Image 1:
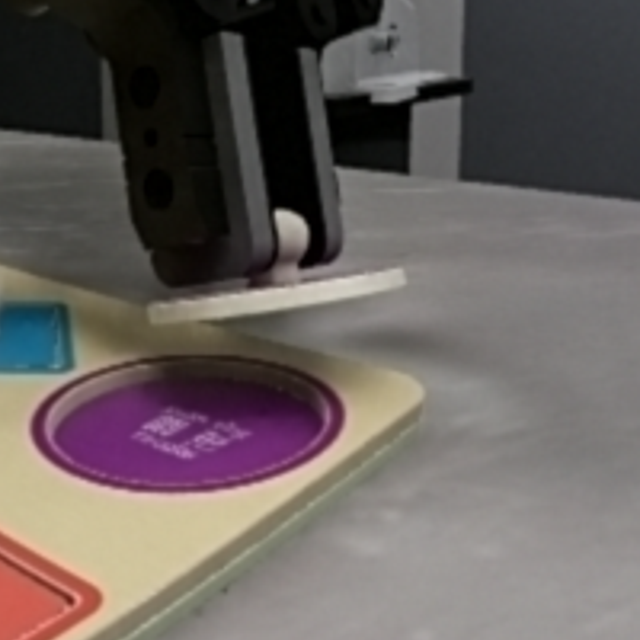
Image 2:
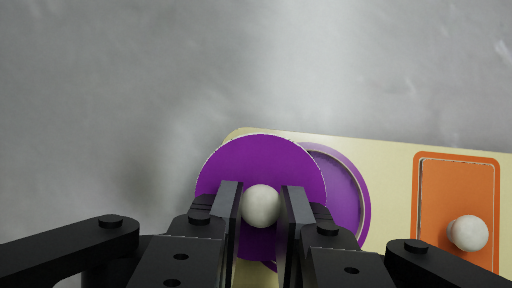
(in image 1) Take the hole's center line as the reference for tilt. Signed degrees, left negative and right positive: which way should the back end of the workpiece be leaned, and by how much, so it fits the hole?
+7°

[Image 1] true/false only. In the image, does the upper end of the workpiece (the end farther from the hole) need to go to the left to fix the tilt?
false

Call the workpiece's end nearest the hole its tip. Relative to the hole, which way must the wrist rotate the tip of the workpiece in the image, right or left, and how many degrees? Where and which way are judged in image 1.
Left, 7 degrees

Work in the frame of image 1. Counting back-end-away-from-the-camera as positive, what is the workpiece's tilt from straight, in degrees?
17 degrees

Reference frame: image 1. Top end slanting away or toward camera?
away

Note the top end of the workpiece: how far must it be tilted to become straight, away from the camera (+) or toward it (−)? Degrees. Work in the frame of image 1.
-17°

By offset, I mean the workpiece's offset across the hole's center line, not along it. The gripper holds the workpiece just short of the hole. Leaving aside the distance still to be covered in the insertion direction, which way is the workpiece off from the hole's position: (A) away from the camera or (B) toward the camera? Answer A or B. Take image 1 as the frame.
A

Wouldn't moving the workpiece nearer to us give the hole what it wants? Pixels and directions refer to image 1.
Yes

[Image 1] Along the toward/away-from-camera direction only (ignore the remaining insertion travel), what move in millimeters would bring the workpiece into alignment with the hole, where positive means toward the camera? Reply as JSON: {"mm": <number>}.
{"mm": 13}

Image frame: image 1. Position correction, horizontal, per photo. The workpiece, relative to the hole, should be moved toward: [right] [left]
Left

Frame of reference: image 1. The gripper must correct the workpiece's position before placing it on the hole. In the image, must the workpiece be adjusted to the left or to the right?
To the left

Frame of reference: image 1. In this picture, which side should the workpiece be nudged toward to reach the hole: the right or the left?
It should be nudged toward the left.
